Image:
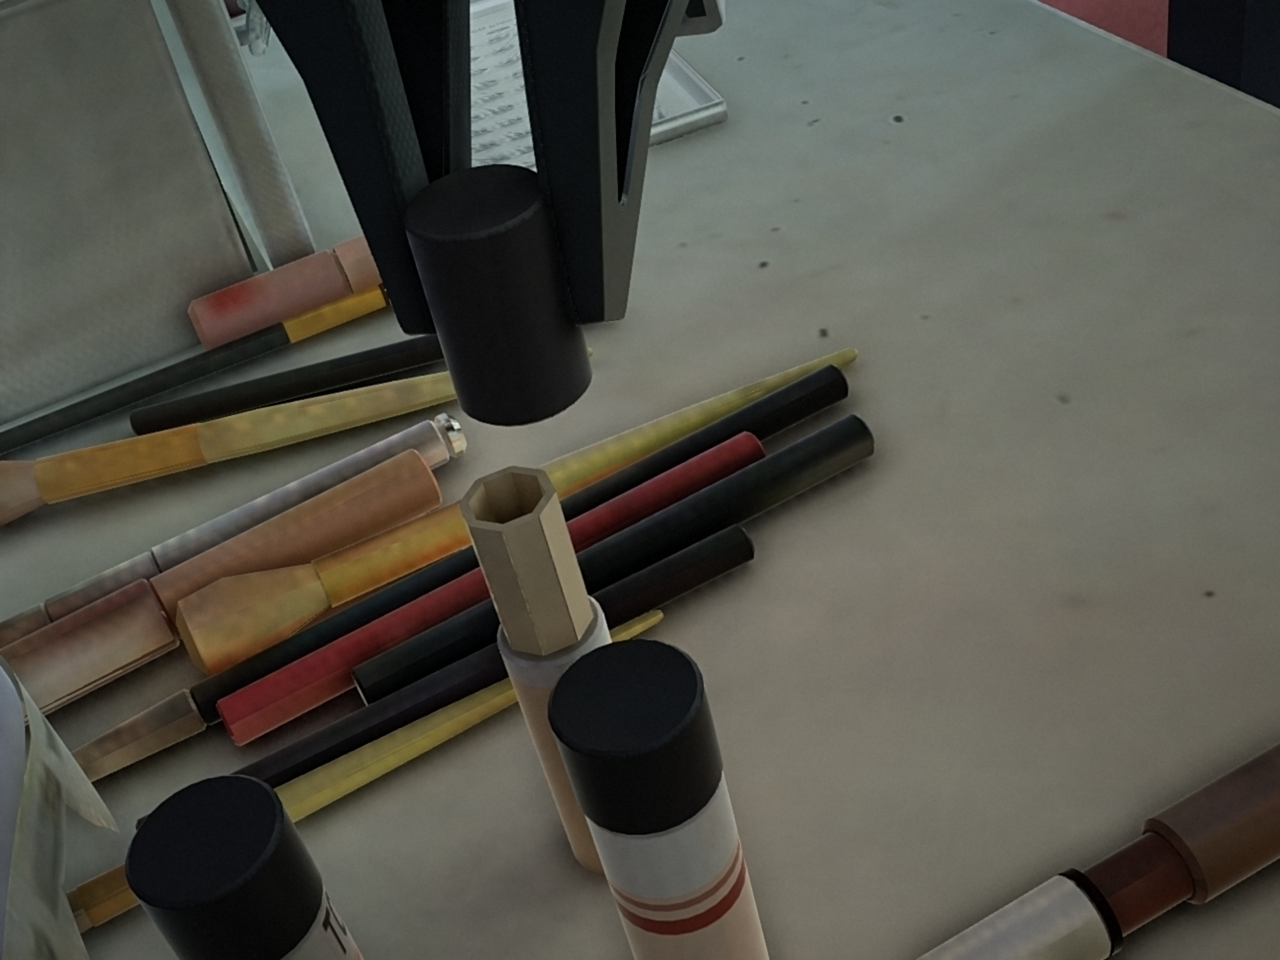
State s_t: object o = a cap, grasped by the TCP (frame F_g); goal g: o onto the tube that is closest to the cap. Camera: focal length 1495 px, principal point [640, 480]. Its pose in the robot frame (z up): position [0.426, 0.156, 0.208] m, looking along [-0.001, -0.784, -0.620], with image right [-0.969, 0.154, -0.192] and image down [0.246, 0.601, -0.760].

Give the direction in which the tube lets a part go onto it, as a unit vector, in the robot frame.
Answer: [0.00, 0.00, -1.00]
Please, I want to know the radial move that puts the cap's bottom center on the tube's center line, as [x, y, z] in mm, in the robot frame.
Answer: [7.0, 0.2, 0.0]
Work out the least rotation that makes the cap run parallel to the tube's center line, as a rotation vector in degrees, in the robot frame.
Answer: [0, 1, 0]
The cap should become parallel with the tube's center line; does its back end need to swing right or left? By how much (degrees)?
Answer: 1 degree left
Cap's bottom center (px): [526, 387]
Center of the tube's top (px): [507, 497]
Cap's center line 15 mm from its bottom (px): [500, 294]
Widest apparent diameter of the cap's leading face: 138 px
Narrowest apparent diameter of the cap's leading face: 77 px
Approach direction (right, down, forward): [0.19, 0.76, 0.62]
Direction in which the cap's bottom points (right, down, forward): [0.17, 0.76, 0.62]
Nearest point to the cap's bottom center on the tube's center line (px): [475, 401]
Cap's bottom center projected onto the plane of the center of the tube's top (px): [555, 484]
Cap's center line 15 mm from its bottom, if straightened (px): [498, 294]
